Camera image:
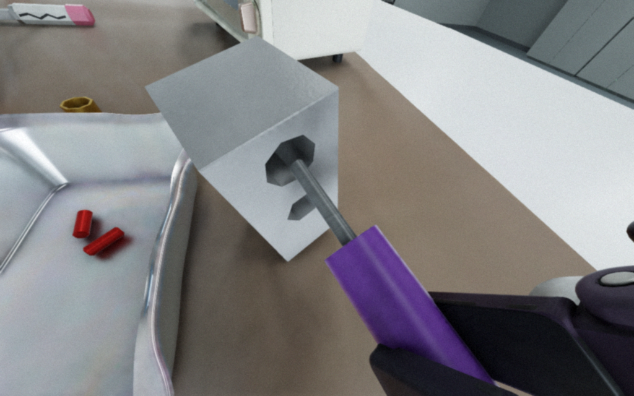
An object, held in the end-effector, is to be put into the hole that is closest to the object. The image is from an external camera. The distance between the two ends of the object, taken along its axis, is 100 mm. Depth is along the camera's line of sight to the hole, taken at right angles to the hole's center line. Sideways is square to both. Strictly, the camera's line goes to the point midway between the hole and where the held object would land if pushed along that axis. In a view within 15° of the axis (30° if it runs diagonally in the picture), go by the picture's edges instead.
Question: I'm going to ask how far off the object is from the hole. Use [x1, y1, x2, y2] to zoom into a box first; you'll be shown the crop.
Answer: [180, 60, 480, 360]
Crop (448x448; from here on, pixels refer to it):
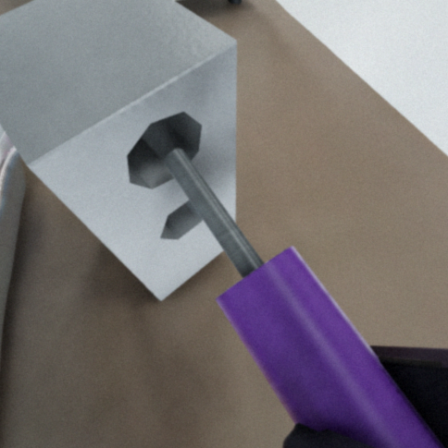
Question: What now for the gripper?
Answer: Tilt the object's tail end 9° to the right and 9° toward the viewer, pivoting on its leading end. Then guide it straight in.
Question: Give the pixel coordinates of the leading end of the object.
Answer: [172, 154]
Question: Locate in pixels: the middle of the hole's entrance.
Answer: [166, 153]
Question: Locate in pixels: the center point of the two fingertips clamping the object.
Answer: [352, 433]
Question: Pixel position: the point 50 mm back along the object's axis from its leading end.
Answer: [292, 326]
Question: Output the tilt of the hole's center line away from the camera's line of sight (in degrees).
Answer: 53°
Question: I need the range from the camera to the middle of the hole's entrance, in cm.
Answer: 8.2 cm
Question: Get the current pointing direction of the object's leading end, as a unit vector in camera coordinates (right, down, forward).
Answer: [-0.55, -0.79, 0.27]
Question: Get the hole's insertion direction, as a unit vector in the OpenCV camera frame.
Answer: [-0.63, -0.65, 0.42]
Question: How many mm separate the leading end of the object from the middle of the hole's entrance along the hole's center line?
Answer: 1.1 mm
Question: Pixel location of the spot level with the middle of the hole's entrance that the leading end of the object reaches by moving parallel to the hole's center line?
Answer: [169, 151]
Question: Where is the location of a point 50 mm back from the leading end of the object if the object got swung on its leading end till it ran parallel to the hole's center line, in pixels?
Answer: [324, 306]
